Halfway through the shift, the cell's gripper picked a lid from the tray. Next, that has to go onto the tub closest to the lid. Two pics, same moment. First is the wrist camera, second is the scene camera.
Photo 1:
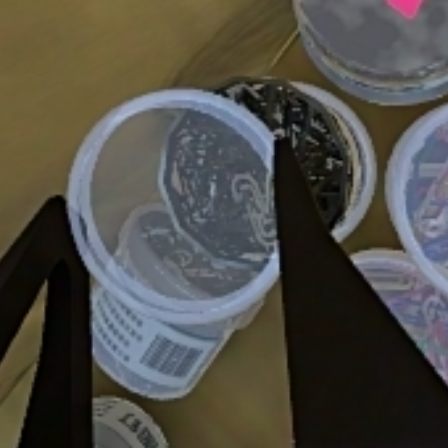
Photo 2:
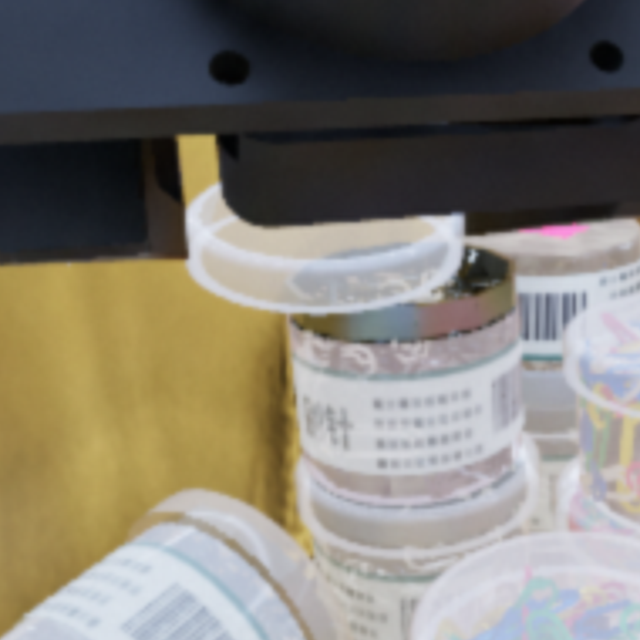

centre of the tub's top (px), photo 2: (401, 271)
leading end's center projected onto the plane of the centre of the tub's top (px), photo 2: (330, 284)
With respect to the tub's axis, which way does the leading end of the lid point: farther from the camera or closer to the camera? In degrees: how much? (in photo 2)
farther, 10°
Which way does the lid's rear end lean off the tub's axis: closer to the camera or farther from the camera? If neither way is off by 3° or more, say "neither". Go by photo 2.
closer
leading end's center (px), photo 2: (327, 248)
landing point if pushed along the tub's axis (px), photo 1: (193, 198)
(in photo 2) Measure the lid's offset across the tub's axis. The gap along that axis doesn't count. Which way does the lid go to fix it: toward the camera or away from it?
Away from the camera, 5.7 mm.
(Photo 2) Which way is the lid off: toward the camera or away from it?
Toward the camera, 5.7 mm.
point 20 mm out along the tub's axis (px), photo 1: (227, 174)
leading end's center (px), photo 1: (183, 201)
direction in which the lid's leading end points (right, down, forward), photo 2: [-0.04, 0.89, 0.45]
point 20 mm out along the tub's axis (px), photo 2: (396, 178)
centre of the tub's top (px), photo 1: (248, 171)
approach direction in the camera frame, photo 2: [0.04, 0.95, 0.30]
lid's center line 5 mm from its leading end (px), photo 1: (178, 206)
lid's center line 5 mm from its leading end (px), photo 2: (326, 225)
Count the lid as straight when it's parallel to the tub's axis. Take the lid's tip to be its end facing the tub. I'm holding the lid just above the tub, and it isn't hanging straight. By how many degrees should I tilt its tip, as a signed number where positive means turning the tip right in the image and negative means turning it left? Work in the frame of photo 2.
3°
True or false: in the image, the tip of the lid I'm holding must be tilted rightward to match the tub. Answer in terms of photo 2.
True
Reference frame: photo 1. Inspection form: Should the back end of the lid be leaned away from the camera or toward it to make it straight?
The back end should be leaned 2° away from the camera.
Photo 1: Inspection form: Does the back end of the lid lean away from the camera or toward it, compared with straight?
The back end leans 2° toward the camera.
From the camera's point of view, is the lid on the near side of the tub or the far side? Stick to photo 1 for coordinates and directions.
The far side.
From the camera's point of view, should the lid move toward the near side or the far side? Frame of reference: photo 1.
Toward the near side.
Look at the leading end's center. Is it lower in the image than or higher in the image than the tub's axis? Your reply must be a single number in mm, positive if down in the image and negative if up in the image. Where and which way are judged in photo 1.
+4.0
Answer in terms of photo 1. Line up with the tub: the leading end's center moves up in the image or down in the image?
up
